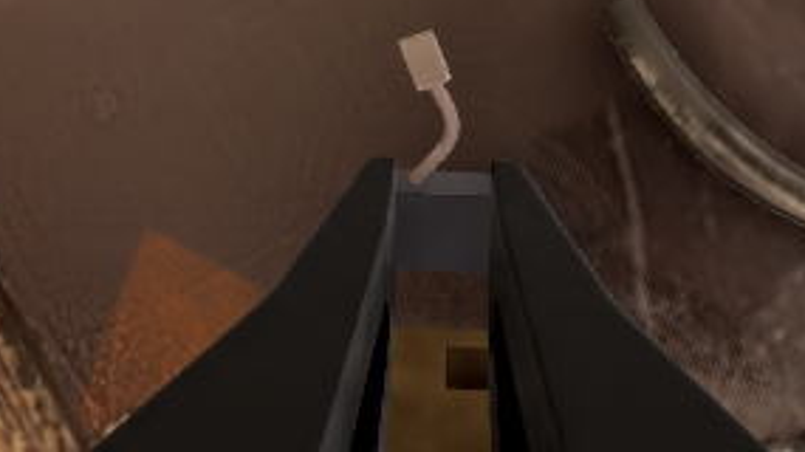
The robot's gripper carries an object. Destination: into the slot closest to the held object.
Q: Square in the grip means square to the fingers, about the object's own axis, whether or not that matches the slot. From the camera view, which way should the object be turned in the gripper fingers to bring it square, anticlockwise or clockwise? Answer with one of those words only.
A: anticlockwise
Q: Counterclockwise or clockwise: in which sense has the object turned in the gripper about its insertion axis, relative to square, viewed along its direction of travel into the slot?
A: Clockwise
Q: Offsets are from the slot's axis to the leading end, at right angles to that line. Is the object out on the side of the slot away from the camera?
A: No
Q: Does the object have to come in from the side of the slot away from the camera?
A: No
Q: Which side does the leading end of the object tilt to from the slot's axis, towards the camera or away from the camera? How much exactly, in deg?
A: Towards, 4°
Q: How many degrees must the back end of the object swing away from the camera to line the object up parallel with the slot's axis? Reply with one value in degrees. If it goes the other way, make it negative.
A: -4
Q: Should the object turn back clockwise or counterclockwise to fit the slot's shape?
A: counterclockwise
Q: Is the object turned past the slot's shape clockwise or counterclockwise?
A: clockwise
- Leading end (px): (442, 260)
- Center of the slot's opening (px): (503, 369)
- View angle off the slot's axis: 46°
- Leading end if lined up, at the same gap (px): (508, 215)
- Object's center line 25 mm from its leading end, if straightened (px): (444, 66)
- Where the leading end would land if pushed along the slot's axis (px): (441, 420)
